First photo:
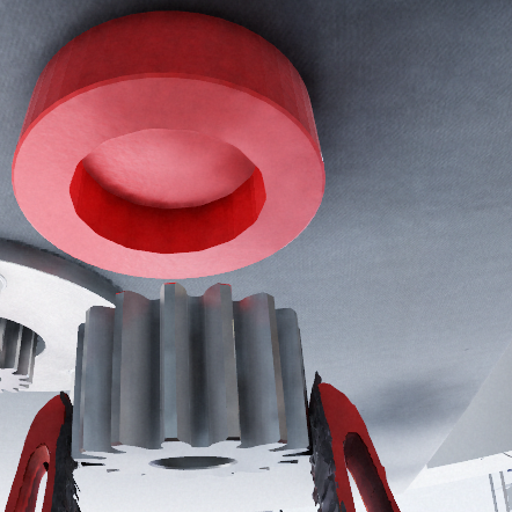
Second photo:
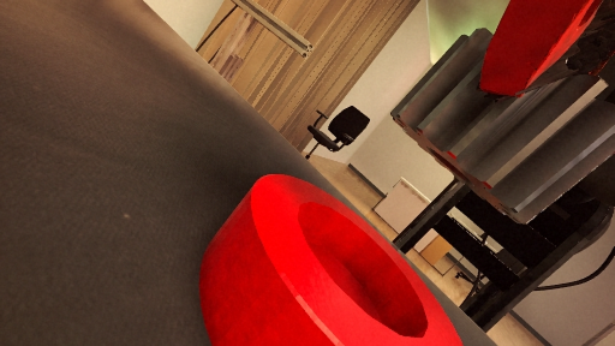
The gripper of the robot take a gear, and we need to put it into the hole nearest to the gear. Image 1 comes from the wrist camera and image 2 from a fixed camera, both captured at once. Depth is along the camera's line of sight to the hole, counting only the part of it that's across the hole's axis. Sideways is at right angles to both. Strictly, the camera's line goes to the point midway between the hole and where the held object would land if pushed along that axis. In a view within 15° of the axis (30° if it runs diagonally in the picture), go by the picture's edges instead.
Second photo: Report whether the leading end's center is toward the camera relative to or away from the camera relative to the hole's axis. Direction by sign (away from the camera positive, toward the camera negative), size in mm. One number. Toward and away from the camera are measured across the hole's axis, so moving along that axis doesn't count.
5.2

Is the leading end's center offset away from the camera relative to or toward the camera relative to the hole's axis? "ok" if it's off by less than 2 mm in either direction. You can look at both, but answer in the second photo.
Away

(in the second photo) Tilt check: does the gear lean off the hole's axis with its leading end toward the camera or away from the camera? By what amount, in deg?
0 degrees
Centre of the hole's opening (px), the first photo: (167, 199)
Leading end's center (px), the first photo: (189, 332)
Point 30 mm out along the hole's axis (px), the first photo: (164, 317)
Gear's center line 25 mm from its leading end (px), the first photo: (193, 461)
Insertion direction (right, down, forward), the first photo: [-0.05, -0.82, 0.57]
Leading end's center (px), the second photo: (449, 165)
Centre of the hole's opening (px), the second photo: (361, 258)
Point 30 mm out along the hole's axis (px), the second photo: (440, 178)
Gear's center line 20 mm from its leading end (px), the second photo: (511, 107)
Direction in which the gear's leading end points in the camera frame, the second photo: [-0.64, 0.72, 0.26]
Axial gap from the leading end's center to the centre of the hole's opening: 34.2 mm
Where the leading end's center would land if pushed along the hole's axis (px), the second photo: (364, 252)
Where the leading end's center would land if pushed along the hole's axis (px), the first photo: (188, 194)
